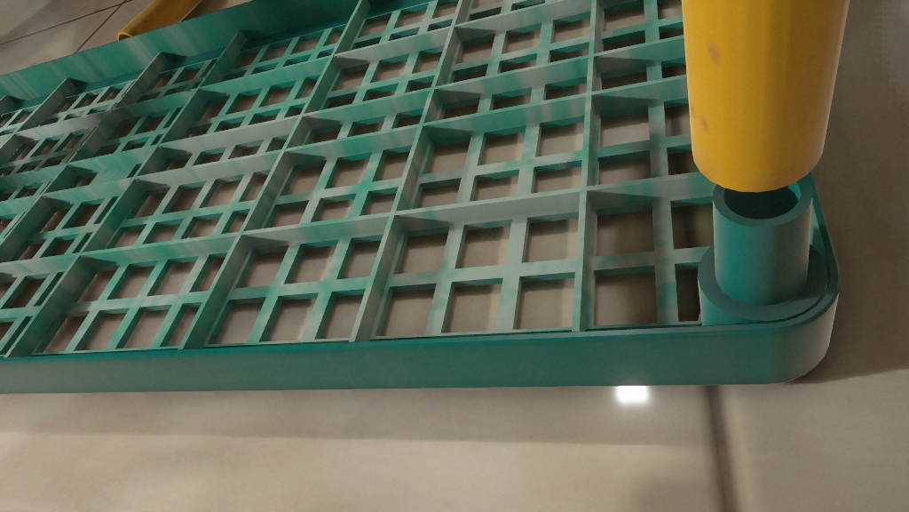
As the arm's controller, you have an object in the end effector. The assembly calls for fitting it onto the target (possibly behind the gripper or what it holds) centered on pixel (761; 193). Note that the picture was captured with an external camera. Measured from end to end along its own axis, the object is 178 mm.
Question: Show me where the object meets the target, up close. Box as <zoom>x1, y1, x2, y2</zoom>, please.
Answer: <zoom>549, 0, 909, 360</zoom>
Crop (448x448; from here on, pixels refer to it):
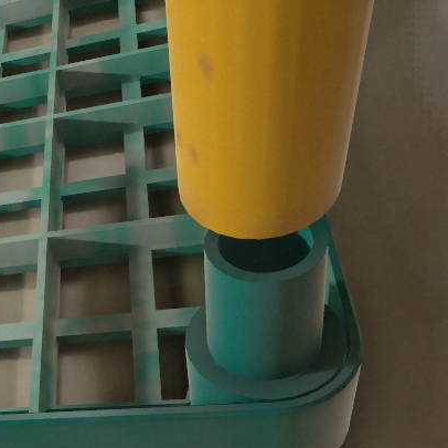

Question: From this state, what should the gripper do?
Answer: Tilt the object's top 7° away from the camera, pivoting on its leading end. Shift the object 1.0 mm right and 2.1 mm toward the camera. Then guide it straight on.

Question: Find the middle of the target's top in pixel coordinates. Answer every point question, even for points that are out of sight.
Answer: x=264, y=241

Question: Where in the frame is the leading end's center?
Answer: x=256, y=180

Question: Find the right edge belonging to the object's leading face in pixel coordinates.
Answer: x=342, y=176

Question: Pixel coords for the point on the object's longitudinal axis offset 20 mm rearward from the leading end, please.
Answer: x=262, y=61

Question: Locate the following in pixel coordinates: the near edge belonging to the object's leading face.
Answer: x=255, y=239

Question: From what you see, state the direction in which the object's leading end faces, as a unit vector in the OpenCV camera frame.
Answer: [0.34, 0.53, 0.77]

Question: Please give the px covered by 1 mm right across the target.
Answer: 8.0

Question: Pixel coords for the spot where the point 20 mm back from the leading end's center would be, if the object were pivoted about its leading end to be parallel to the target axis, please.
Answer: x=257, y=48

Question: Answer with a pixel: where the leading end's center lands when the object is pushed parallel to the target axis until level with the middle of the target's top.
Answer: x=256, y=230

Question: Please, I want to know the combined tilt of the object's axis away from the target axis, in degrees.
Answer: 8°
